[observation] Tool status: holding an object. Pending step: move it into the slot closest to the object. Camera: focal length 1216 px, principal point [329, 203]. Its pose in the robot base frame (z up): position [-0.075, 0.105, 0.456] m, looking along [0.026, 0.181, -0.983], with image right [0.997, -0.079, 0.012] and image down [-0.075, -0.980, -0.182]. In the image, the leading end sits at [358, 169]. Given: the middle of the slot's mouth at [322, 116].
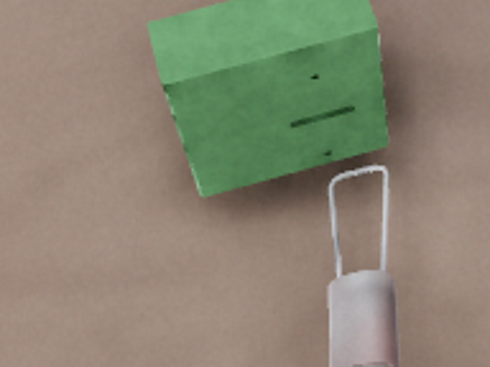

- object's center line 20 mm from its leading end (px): [361, 249]
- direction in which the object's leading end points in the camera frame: [-0.02, -0.77, 0.64]
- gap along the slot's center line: 14.4 mm
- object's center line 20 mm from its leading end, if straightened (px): [386, 253]
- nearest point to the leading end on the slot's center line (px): [340, 172]
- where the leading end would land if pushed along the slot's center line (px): [339, 114]

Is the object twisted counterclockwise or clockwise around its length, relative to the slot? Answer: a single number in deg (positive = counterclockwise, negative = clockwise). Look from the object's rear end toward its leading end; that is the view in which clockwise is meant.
14

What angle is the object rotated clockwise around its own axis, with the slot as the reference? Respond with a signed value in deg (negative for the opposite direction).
-14

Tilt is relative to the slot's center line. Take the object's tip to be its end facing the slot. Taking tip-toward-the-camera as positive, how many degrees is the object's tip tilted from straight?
-9 degrees

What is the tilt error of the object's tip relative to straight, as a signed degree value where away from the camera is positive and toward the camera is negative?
+9°

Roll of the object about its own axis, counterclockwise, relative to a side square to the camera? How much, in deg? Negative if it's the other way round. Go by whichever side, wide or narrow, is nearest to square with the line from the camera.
18

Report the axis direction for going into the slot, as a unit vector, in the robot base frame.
[-0.18, 0.90, -0.38]

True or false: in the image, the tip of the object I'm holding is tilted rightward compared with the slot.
True

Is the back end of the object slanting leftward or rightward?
It slants leftward.

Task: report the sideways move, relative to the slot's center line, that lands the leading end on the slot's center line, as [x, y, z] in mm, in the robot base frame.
[-3.5, -0.4, 0.7]
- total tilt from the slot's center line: 15°
